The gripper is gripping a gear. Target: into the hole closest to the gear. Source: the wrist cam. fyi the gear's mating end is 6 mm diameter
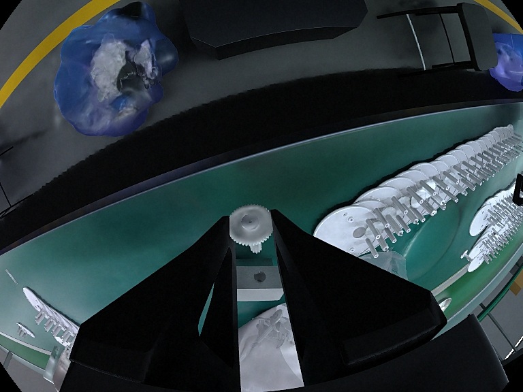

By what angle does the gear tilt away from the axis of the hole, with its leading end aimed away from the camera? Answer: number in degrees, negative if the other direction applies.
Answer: +5.1
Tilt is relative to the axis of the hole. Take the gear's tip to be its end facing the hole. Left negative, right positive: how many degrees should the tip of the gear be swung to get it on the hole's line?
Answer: -9.2°
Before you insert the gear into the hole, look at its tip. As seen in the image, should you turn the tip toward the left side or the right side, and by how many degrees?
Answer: The left side, 9.2 degrees
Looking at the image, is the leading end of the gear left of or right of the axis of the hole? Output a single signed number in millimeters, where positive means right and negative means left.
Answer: -5.2
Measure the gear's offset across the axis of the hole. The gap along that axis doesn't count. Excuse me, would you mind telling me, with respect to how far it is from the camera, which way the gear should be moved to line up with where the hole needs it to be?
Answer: Nearer the camera
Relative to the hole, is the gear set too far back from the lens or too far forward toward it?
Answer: Too far back from the lens, 2.1 mm.
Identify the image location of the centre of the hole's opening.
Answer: (259, 276)
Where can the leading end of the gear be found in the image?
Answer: (256, 248)
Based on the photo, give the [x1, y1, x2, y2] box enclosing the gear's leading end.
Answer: [250, 243, 261, 253]
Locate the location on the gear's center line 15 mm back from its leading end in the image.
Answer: (253, 235)
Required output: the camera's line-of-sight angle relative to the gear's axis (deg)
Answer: 26.0
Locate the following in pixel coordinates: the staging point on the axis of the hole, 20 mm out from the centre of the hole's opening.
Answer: (262, 264)
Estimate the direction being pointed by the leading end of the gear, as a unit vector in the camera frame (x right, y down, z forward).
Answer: [0.08, 0.63, 0.77]
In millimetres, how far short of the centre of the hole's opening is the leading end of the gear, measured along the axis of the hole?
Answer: 34.1 mm
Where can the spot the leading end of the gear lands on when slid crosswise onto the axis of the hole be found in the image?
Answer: (265, 253)
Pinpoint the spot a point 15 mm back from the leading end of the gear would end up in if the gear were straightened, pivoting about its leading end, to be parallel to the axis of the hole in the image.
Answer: (258, 233)
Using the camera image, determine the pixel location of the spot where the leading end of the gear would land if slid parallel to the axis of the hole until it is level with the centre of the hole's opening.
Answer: (252, 272)
